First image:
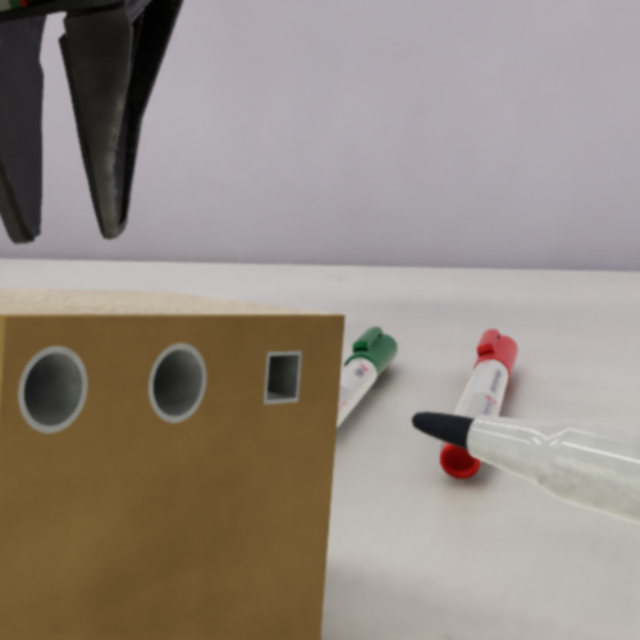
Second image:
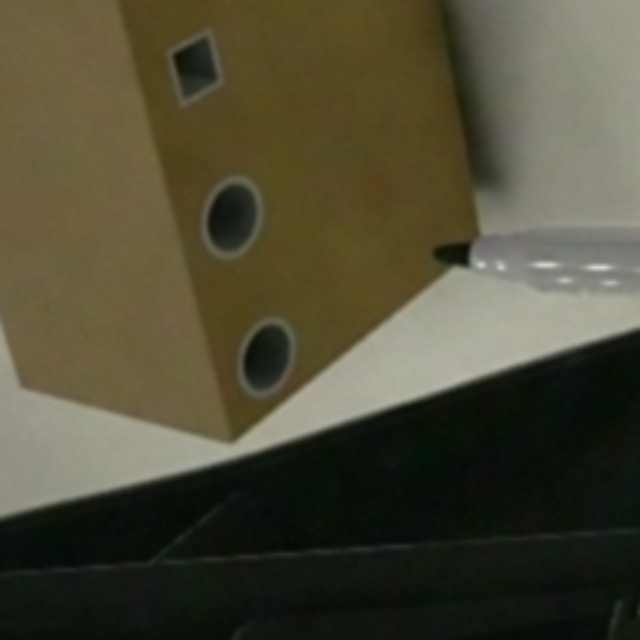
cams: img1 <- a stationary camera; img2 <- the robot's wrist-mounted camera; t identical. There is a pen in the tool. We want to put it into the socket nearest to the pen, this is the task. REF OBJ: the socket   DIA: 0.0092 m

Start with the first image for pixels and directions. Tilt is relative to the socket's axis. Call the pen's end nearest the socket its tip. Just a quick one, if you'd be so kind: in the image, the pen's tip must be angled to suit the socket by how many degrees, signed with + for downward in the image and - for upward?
+3°

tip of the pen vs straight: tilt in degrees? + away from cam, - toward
-7°

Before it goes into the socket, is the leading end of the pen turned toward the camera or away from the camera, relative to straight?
toward

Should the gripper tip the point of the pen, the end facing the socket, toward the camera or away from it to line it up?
Away from it

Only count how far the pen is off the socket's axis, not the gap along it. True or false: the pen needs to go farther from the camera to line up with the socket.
False

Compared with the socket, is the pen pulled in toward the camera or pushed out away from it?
Pushed out

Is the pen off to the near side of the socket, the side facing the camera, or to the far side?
far

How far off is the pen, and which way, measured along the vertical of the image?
1.9 mm toward the top

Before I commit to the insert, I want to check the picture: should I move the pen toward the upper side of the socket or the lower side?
Move it toward the lower side in the picture.

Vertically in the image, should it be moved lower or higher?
Lower
